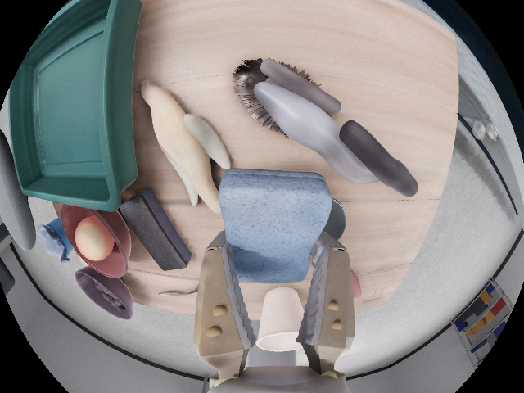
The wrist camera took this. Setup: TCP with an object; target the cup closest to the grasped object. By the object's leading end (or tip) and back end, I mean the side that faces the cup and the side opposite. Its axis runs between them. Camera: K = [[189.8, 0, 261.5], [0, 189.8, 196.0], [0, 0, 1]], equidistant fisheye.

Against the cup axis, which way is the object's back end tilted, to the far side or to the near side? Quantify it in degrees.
far side, 14.3°

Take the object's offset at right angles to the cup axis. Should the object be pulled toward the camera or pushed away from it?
pushed

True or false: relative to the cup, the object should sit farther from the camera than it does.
True

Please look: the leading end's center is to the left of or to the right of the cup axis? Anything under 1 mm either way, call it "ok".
left

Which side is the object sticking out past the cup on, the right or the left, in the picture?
left

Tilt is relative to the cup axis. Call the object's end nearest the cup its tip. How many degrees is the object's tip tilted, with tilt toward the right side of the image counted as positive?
3.9°

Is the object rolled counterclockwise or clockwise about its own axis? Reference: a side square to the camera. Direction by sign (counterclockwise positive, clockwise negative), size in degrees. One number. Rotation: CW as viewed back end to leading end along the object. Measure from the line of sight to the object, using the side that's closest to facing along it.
-3.2

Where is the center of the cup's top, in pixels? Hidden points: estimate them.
(311, 228)

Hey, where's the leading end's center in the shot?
(272, 230)

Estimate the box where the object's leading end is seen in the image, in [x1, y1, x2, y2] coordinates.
[218, 167, 329, 266]

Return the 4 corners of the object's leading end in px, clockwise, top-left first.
(218, 167), (329, 168), (302, 265), (237, 266)

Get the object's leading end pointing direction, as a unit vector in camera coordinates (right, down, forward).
[0.01, -0.65, 0.76]

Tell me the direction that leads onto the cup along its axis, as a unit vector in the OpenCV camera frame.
[0.01, -0.43, 0.90]

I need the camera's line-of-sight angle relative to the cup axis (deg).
37.8°

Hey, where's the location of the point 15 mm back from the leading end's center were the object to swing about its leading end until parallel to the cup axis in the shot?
(272, 243)

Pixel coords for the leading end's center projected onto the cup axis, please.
(315, 240)

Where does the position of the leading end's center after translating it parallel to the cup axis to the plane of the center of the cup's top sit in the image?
(271, 219)
